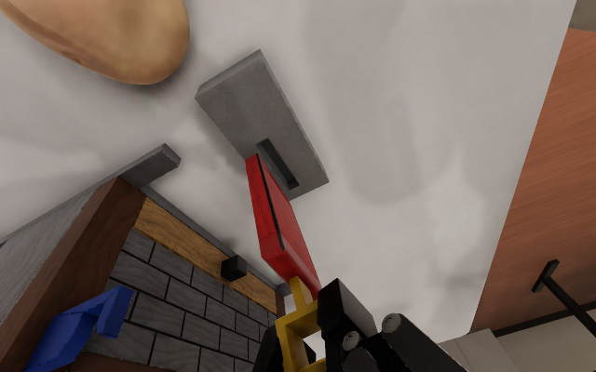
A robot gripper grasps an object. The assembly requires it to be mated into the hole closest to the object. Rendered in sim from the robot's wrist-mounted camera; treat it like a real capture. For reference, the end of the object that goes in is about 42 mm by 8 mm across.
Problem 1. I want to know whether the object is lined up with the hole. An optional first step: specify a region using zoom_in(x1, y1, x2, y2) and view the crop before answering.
zoom_in(140, 50, 460, 370)
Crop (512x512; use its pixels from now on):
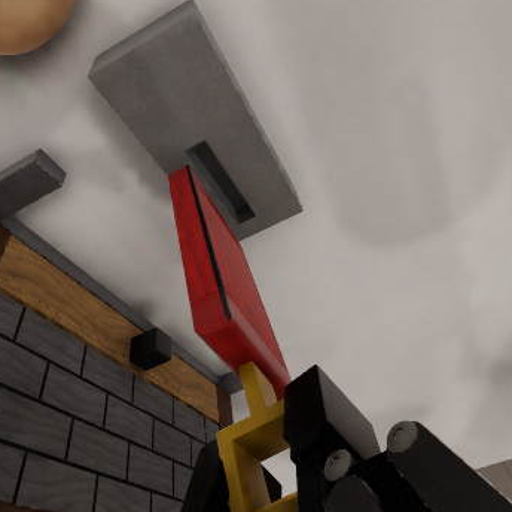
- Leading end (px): (207, 212)
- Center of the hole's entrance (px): (223, 186)
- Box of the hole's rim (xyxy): [184, 139, 256, 224]
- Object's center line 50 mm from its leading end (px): (237, 316)
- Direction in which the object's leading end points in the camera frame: [-0.25, -0.55, 0.79]
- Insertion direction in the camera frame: [-0.16, -0.64, 0.75]
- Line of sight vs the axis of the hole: 36 degrees
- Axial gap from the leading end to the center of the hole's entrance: 14.8 mm
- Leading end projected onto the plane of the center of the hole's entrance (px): (204, 188)
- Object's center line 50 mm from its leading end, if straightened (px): (220, 330)
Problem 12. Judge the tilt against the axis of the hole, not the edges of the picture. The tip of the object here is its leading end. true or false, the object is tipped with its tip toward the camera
false
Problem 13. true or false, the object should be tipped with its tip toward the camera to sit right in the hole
true
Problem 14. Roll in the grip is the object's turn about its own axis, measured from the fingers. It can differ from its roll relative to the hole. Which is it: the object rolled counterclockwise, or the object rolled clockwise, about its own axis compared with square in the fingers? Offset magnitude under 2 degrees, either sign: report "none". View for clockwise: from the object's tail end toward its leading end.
Clockwise
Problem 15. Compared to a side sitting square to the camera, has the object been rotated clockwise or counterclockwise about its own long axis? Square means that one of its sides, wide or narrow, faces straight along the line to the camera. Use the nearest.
Counterclockwise
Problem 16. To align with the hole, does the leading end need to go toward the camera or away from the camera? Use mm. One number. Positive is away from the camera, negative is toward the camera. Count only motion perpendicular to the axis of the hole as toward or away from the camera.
-0.1
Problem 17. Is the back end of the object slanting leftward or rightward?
It slants rightward.
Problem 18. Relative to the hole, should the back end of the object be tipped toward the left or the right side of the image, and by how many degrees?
Toward the left side, 6 degrees
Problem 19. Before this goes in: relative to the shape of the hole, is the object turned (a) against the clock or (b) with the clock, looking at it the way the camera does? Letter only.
b
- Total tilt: 8 degrees
